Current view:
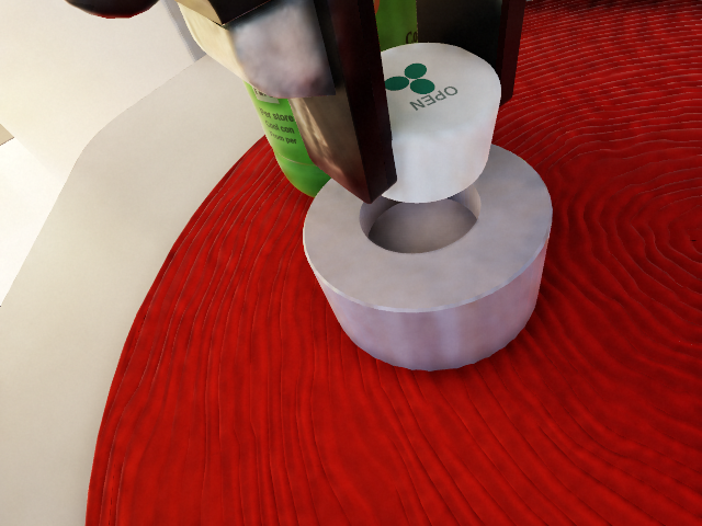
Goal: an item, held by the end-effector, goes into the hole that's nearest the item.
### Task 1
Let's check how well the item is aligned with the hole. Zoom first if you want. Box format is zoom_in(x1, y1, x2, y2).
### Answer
zoom_in(330, 30, 620, 320)
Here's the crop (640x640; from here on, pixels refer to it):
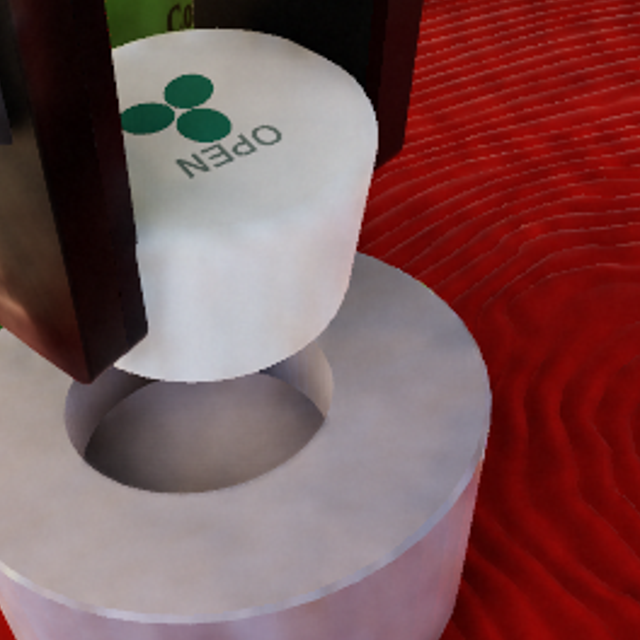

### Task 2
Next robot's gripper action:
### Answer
Swing the item's top 7 deg left and 8 deg to the far side, pivoting on its leading end. Move the item 1.9 mm left and 1.2 mm to the far side. Then slide it straight in.

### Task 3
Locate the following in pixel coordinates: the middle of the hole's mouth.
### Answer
(193, 392)

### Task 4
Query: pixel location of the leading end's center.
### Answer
(193, 273)

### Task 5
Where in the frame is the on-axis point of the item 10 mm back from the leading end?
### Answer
(195, 192)

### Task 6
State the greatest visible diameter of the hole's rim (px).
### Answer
271

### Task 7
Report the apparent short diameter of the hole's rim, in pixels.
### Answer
182

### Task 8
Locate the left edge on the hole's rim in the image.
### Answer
(64, 414)

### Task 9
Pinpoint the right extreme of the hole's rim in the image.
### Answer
(330, 369)

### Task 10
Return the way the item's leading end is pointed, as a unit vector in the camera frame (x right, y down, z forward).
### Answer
[0.12, 0.52, 0.85]

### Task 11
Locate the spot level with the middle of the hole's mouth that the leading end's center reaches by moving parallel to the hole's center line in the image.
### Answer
(210, 396)

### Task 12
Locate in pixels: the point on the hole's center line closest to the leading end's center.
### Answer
(174, 270)
